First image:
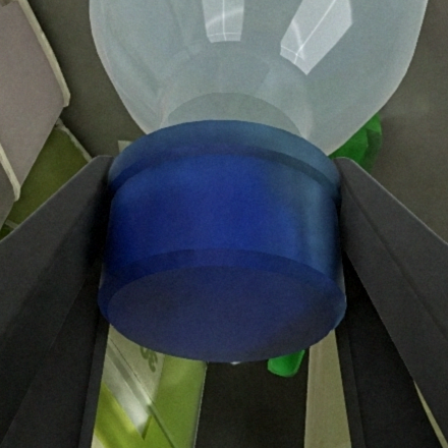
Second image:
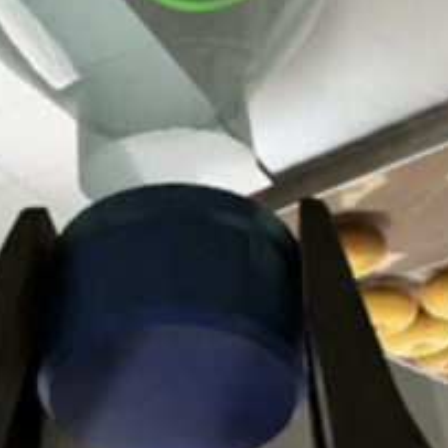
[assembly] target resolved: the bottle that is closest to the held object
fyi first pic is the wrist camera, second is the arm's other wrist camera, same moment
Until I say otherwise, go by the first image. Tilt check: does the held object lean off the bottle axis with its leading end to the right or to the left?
left

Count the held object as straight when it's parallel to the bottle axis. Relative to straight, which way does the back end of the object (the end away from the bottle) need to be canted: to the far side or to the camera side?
Camera side

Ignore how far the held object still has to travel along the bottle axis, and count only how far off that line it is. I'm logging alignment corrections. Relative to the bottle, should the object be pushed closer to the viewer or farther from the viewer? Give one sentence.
It should be pushed farther from the viewer.

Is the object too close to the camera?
Yes.
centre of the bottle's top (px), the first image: x=230, y=156
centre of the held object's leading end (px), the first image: x=223, y=191
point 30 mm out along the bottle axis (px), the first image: x=210, y=291
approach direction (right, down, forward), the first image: [0.12, -0.49, 0.86]
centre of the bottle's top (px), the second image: x=168, y=176
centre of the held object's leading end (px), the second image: x=177, y=273
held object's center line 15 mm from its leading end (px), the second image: x=174, y=366
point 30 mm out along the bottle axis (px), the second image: x=187, y=385
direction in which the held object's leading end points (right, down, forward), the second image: [-0.02, -0.60, 0.80]
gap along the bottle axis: 13 mm
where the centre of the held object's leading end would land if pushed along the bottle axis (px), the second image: x=170, y=187
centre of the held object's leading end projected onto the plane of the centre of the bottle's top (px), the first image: x=231, y=140

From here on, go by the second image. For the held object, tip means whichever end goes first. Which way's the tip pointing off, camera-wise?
Away from the camera.

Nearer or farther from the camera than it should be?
farther

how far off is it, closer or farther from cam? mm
farther, 4 mm
